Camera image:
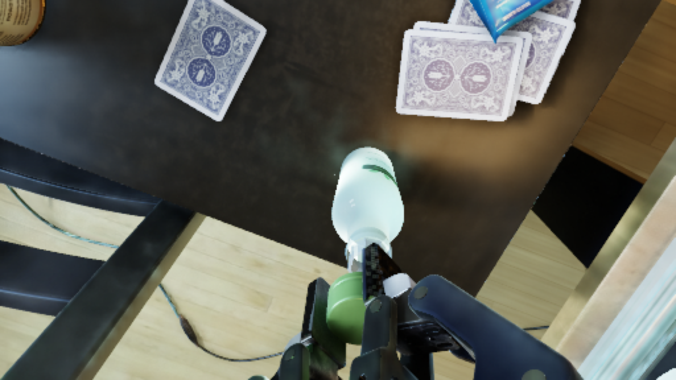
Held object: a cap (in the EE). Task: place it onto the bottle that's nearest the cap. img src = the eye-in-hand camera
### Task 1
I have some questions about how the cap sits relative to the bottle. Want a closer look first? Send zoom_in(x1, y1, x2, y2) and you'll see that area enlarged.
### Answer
zoom_in(290, 200, 440, 350)
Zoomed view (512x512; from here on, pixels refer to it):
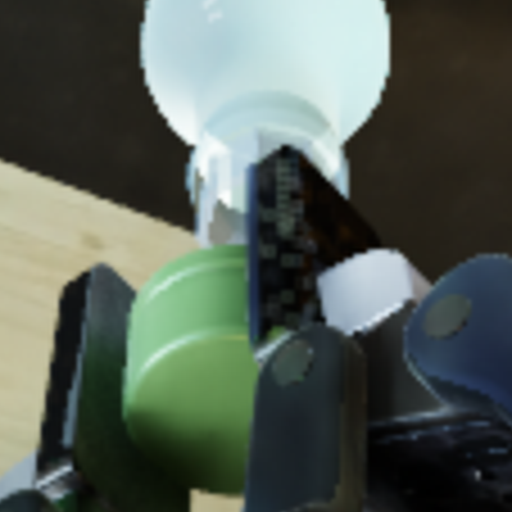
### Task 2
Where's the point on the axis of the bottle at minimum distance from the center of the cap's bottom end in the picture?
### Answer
(272, 364)
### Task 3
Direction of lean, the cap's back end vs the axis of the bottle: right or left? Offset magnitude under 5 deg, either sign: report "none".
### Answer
none
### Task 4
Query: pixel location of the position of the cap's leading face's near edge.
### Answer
(235, 243)
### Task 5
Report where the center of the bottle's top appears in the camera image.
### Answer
(269, 229)
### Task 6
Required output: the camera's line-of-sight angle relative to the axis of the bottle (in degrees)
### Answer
31 deg
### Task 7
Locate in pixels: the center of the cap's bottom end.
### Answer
(235, 328)
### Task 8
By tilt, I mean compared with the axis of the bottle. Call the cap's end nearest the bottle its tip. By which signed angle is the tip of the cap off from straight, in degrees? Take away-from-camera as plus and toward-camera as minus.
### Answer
-6°
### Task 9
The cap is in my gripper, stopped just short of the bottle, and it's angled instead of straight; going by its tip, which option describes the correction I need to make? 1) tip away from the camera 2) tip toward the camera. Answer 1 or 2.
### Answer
1
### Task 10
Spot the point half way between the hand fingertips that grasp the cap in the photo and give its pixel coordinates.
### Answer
(219, 262)
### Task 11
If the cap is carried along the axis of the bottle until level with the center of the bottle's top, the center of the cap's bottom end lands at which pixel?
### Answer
(238, 198)
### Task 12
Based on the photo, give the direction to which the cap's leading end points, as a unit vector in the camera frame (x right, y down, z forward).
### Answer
[0.04, -0.45, 0.89]
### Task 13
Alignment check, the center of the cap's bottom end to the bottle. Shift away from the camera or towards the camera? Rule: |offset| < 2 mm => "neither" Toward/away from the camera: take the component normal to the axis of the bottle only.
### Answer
away
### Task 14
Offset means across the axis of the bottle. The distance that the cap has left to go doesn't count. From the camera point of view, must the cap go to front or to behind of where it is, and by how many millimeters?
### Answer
To behind, 5.4 mm
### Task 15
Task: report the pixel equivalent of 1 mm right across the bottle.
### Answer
6.6
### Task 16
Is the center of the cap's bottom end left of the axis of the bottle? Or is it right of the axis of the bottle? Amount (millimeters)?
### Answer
left, 4.7 mm
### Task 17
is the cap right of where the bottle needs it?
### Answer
no
